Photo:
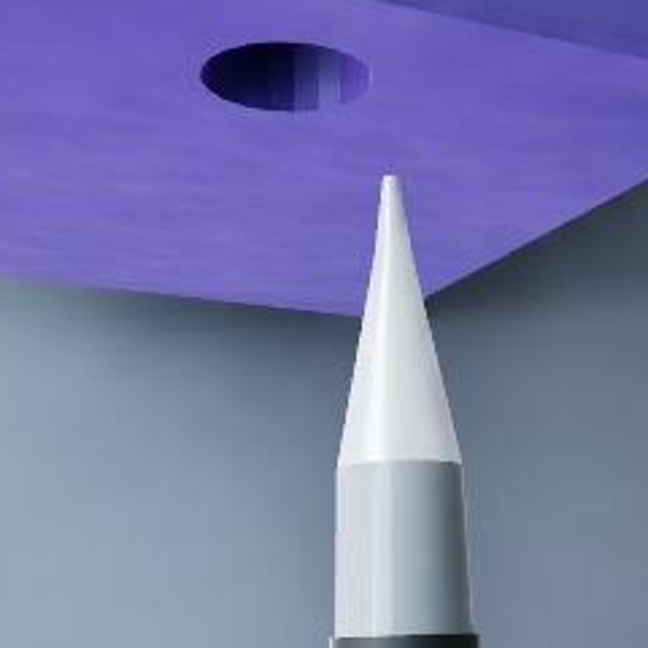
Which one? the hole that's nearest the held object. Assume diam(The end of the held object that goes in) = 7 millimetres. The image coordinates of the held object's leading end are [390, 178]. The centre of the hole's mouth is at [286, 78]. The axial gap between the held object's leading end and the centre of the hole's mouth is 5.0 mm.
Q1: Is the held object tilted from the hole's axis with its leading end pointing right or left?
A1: left

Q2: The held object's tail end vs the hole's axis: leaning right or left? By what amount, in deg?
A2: right, 2°

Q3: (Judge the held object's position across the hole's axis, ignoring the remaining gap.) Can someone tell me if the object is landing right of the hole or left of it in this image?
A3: It's landing right of it.

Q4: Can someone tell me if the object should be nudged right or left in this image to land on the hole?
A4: It should be nudged left.

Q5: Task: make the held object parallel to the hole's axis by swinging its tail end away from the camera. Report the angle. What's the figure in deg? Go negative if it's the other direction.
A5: -1

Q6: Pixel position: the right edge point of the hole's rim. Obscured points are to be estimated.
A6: [372, 79]

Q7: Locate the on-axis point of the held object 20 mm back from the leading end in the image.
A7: [402, 561]

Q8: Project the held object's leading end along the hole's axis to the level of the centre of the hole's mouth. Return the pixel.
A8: [390, 79]
